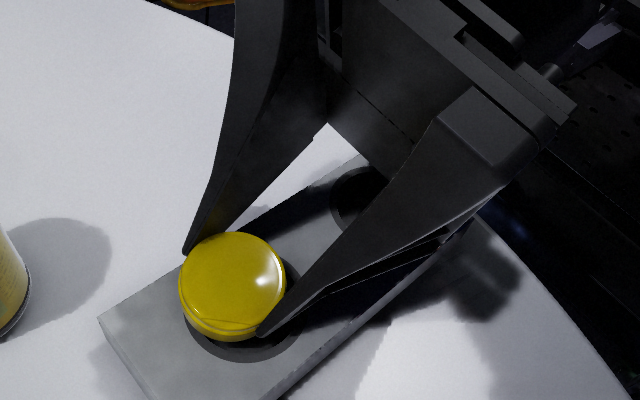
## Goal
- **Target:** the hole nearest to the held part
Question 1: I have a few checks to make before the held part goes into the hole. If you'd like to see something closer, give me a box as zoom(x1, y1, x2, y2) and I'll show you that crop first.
zoom(60, 140, 320, 400)
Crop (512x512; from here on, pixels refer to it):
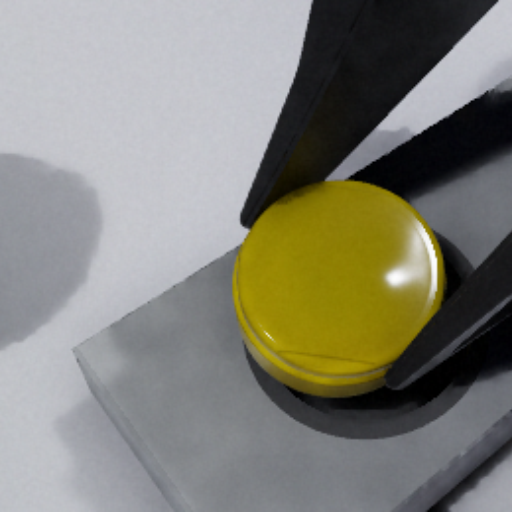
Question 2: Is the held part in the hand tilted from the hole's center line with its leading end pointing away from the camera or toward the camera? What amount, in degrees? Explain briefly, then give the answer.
Leading end at [337, 298]
10 mm back along its center line: [341, 280]
If it were straight, that would be at [338, 274]
The difference has a component of 5.7 px toward the camera
At about 4.66 px/mm, that's 5.7 / 4.66 = 1.2 mm
Its top leans asin(1.2 / 10) = 7° that way, so its leading end points away from the camera
Answer: 7° away
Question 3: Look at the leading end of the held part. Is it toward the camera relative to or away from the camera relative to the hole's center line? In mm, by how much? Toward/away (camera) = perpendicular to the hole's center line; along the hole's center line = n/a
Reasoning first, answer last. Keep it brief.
Leading end at [337, 298], hole at [368, 318]
Gap along the axis ≈ 4.0 mm
Pushed straight in, it lands at [337, 307]
Its miss has a component of 9.4 px away from the camera
Scale that way ≈ 4.5 px/mm
Offset = 9.4 / 4.5 = 2.1 mm
Answer: 2.1 mm away
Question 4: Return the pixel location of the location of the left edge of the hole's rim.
[261, 313]
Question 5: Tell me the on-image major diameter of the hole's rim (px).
212
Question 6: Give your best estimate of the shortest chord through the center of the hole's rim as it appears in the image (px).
193
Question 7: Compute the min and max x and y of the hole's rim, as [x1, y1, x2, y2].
[260, 227, 472, 420]
